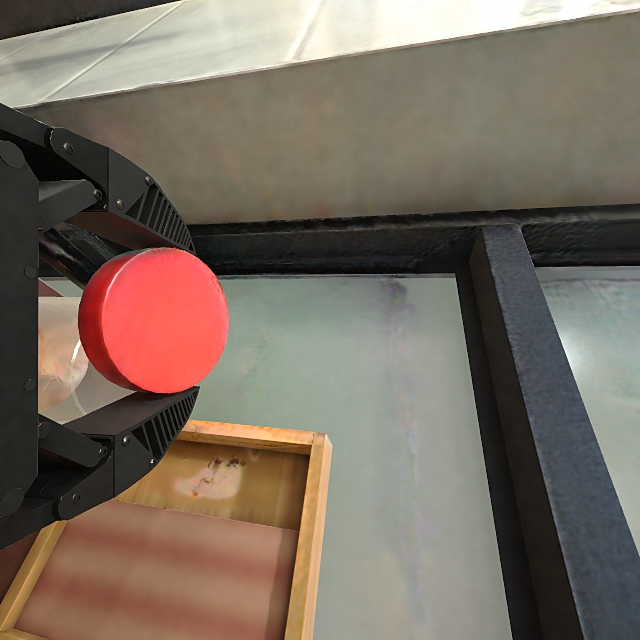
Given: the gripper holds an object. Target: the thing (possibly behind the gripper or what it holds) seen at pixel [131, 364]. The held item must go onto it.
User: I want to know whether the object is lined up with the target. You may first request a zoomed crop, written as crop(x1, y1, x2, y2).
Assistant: crop(0, 100, 390, 490)
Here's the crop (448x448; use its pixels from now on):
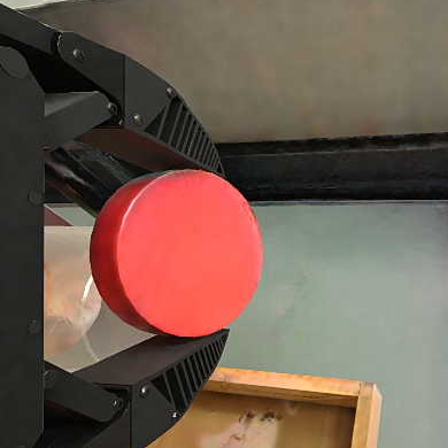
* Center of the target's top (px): [150, 303]
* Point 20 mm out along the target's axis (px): [188, 305]
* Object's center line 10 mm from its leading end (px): [196, 253]
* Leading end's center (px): [181, 253]
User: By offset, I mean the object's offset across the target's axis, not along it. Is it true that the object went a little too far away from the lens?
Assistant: No
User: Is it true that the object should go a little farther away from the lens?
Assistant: Yes
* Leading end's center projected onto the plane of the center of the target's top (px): [149, 252]
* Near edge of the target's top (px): [79, 306]
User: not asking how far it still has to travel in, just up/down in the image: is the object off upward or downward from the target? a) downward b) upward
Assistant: b
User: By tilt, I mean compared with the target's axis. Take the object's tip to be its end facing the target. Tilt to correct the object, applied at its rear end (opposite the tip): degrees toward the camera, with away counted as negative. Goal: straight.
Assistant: -14°
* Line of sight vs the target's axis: 47 deg
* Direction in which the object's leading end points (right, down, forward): [-0.91, 0.01, 0.42]
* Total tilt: 14 deg
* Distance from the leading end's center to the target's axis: 23.8 mm
